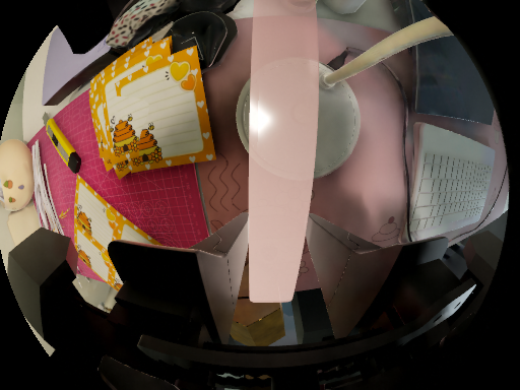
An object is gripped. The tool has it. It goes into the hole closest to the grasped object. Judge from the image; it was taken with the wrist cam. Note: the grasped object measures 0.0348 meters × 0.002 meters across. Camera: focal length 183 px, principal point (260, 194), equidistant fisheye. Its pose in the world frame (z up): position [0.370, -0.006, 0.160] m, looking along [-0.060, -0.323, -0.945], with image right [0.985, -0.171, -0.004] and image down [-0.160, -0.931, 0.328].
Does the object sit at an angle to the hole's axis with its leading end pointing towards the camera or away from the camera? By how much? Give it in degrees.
4° away
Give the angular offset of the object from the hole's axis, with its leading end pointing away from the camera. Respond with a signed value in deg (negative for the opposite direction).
4
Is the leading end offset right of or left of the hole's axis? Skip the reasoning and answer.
right
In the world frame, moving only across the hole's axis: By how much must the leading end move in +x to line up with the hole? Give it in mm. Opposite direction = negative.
-20
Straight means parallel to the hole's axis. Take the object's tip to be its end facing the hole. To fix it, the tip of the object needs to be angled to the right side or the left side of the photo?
It needs to be angled to the right side.
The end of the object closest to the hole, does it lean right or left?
It leans left.
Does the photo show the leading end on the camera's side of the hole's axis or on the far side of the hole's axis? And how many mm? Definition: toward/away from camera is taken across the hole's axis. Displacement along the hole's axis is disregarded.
14 mm to the camera's side
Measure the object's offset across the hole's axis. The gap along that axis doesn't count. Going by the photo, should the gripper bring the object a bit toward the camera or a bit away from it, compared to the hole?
A bit away from the camera, 14 mm.
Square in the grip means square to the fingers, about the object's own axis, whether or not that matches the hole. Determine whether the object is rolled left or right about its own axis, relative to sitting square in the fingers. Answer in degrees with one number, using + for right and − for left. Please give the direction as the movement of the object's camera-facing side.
1
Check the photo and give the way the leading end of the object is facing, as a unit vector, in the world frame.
[-0.20, -0.98, -0.02]
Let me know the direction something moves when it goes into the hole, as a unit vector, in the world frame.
[0.00, -1.00, 0.00]
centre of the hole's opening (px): (248, 297)
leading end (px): (270, 301)
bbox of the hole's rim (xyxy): [229, 294, 268, 299]
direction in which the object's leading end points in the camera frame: [-0.02, 0.94, 0.35]
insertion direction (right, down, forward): [0.17, 0.93, 0.32]
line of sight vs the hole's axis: 41°
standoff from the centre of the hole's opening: 3 mm
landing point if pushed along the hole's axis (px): (271, 303)
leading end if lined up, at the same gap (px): (247, 295)
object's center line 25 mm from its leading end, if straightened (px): (266, 282)
